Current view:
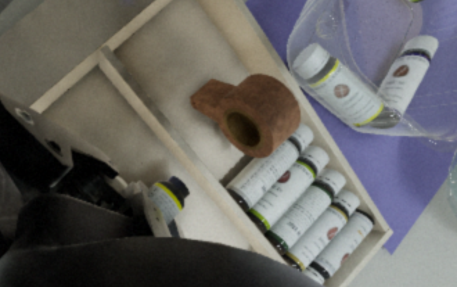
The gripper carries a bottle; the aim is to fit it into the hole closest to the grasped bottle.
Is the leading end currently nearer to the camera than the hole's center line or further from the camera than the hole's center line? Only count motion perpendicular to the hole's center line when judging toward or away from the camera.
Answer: further
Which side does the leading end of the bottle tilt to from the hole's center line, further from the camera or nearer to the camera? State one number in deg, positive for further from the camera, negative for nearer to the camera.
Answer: +6
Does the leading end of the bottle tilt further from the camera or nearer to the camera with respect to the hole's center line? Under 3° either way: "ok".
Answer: further
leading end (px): (180,185)
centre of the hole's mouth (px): (242,129)
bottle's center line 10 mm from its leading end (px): (169,196)
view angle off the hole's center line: 59°
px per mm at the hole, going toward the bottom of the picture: 1.6
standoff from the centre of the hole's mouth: 51.1 mm
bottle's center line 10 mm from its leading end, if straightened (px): (168,195)
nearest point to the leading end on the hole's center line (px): (183,183)
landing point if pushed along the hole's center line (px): (236,134)
